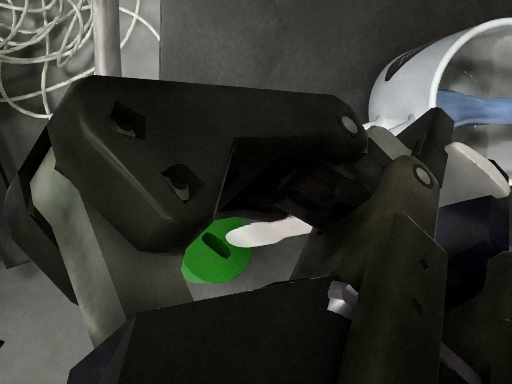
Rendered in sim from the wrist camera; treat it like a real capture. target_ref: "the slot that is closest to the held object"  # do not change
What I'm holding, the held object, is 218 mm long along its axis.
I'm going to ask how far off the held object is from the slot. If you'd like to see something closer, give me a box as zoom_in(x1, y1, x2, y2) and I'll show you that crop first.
zoom_in(200, 180, 300, 280)
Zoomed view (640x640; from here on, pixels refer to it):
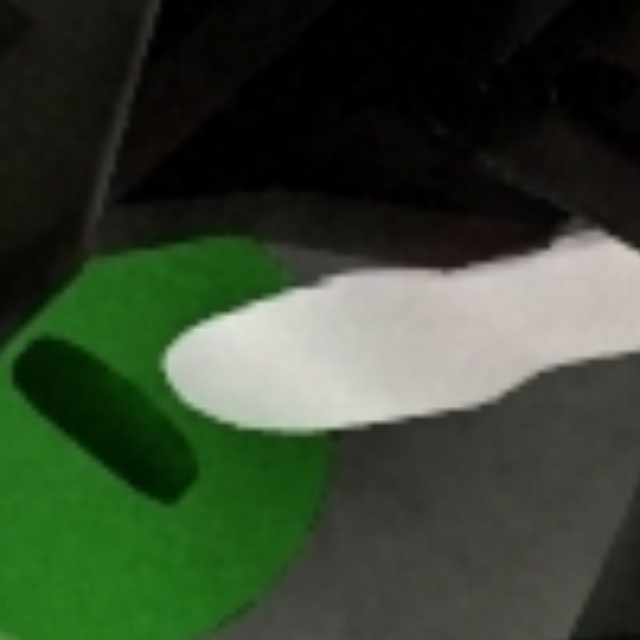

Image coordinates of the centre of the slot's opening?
x=108, y=416

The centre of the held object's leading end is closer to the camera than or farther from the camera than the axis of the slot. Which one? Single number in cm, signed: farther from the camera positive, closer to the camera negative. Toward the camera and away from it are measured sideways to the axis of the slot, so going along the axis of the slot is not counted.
0.8

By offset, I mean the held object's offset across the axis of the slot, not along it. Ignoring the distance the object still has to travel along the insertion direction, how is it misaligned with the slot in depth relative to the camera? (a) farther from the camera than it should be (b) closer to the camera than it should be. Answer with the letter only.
a

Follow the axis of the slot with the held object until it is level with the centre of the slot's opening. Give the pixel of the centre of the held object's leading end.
x=184, y=395

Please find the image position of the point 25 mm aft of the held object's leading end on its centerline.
x=268, y=371

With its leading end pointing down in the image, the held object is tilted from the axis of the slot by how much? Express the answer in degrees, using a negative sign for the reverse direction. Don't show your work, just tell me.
0

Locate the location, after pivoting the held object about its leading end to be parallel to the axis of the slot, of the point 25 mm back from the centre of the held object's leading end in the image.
x=267, y=373

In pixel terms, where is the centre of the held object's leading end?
x=190, y=393

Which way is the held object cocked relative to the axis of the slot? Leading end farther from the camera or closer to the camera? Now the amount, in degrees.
0 degrees

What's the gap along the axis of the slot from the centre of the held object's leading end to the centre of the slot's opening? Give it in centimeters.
Hard to tell when looking along the axis: roughly 0 to 1.3 cm. A look from the side would settle it.
